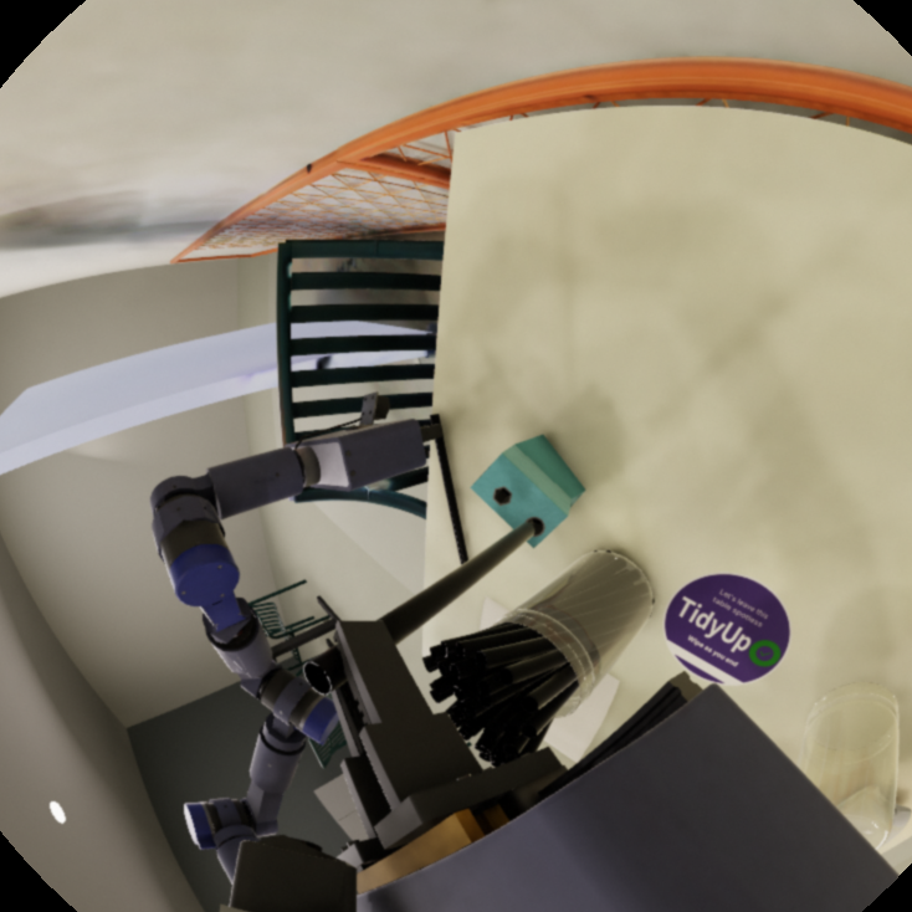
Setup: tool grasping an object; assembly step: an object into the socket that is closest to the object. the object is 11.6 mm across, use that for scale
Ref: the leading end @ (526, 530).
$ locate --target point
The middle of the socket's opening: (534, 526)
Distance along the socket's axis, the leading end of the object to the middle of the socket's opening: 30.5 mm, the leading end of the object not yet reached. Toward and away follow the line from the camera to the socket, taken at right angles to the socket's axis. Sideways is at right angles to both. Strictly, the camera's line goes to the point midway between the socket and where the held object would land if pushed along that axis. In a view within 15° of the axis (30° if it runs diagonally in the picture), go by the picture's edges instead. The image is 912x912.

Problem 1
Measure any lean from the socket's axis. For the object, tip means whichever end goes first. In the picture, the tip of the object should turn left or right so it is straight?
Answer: left

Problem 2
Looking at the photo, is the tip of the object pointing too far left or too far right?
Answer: It's pointing too far right.

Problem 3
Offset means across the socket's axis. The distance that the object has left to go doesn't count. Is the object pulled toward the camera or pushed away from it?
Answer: pulled

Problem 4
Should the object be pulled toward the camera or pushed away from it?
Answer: pushed

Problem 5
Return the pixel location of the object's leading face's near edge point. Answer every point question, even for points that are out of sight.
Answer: (530, 523)

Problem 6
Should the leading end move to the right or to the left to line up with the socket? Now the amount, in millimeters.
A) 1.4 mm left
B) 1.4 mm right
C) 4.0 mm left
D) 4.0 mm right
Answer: D

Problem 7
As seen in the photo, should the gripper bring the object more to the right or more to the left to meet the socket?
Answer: It should bring it more to the right.

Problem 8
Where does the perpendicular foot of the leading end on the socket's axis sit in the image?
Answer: (528, 540)

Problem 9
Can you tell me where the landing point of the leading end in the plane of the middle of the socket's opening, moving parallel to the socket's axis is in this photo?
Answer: (533, 517)

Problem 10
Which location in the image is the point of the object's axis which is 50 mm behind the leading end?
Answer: (501, 550)

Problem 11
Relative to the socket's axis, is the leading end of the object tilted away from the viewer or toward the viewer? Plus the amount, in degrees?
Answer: Away, 1 deg
